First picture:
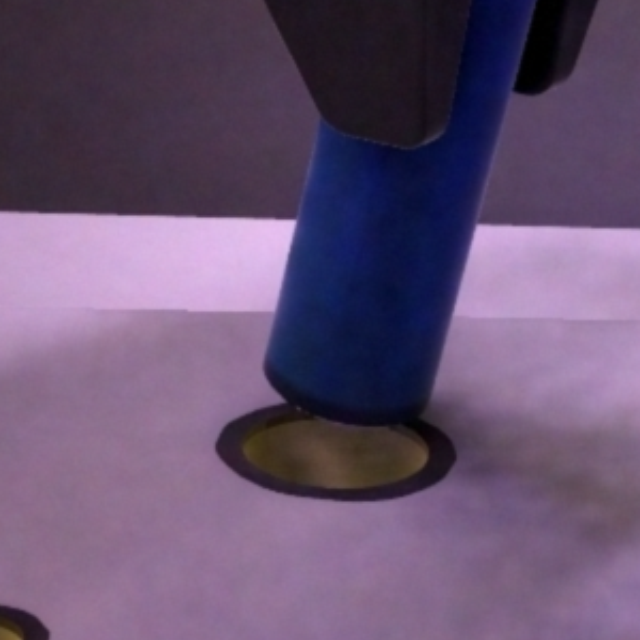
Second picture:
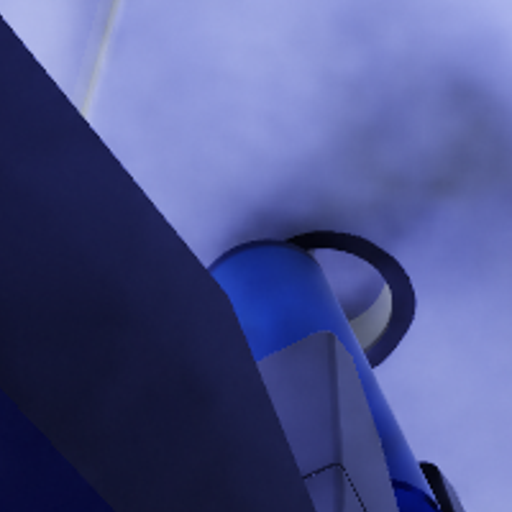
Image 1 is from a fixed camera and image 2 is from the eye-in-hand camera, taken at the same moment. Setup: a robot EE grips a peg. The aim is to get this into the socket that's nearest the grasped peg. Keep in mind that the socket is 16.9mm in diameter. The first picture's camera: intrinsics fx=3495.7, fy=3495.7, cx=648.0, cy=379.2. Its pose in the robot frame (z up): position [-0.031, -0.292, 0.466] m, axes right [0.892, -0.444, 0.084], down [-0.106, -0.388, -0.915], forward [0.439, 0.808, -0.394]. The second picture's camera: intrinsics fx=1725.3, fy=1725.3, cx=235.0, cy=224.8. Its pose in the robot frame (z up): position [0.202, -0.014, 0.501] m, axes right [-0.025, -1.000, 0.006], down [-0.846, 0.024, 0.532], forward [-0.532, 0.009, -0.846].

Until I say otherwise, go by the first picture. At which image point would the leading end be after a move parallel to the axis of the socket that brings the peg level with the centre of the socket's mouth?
(344, 412)

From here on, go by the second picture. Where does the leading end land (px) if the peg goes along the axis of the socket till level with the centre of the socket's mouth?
(260, 284)

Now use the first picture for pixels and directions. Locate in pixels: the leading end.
(346, 384)

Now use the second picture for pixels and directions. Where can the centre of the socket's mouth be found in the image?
(320, 309)

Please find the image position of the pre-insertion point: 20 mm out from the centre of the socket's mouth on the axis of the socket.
(329, 413)

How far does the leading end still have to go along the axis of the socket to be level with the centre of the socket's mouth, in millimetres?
2.9 mm

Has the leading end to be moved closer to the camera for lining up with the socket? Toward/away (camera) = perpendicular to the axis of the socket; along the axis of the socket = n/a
no

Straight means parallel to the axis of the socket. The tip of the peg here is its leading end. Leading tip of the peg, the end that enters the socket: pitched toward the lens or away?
Away

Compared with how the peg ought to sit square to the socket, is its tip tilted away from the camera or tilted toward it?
Away from the camera

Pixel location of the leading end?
(260, 298)

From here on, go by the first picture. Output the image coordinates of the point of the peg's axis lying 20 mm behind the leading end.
(392, 199)

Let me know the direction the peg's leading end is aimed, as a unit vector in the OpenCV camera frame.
[-0.25, 0.84, 0.48]

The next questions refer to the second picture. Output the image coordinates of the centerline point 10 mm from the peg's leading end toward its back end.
(277, 340)

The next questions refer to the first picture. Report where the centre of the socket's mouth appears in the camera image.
(335, 448)

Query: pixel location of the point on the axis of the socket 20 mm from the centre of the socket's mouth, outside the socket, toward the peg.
(346, 245)
